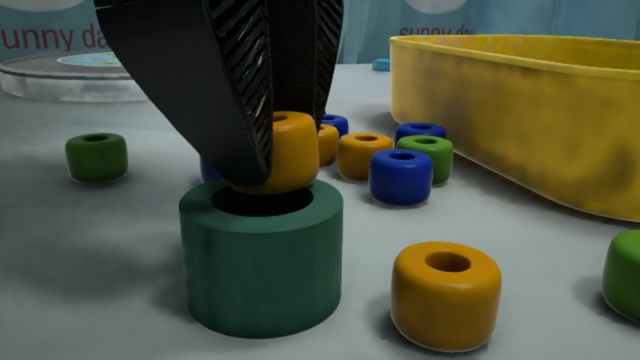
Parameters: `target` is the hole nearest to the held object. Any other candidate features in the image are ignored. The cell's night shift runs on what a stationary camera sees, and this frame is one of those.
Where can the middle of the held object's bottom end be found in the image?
(273, 181)
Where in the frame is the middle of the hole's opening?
(262, 197)
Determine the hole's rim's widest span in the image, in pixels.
104
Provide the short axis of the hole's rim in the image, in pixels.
36
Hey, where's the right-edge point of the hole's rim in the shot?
(313, 195)
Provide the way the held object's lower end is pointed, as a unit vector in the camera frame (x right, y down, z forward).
[0.07, 0.95, 0.30]
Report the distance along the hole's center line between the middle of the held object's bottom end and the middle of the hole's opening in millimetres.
1.3 mm
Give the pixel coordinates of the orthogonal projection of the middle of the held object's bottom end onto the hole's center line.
(262, 192)
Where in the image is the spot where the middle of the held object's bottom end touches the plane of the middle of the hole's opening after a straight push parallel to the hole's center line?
(273, 185)
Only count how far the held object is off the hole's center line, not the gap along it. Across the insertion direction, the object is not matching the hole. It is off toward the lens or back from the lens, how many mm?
Back from the lens, 9.4 mm.
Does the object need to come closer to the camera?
Yes.
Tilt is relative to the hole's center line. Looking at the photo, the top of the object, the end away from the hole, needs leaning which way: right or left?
right
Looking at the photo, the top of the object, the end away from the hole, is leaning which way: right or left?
left
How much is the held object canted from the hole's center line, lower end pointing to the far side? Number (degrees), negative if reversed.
-1.7
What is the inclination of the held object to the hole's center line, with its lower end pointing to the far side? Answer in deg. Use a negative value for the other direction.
-1.7
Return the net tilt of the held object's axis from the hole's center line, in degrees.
4.8
